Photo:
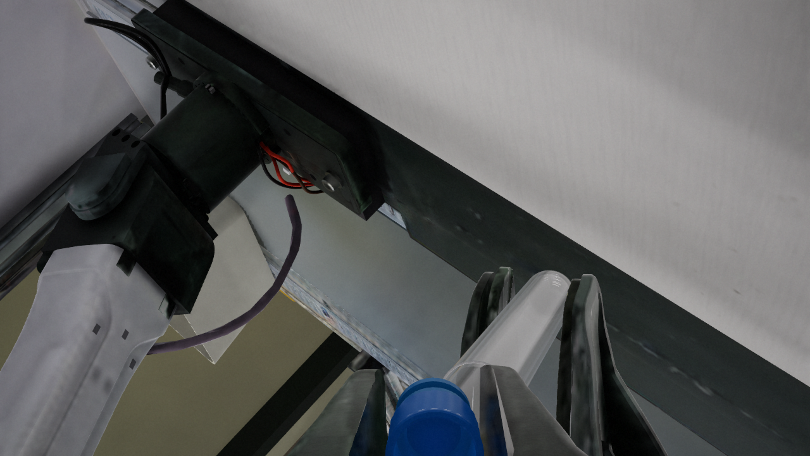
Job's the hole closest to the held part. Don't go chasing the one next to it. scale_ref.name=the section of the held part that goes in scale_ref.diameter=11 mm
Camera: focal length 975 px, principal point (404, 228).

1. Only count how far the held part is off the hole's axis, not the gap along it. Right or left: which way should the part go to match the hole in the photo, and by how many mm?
Right, 4.0 mm
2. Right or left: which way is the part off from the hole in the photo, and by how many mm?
Left, 4.0 mm
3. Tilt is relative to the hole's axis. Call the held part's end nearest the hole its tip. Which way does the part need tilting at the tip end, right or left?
Right
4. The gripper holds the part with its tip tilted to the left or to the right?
The tip is tilted to the left.
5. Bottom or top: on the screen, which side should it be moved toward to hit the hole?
bottom
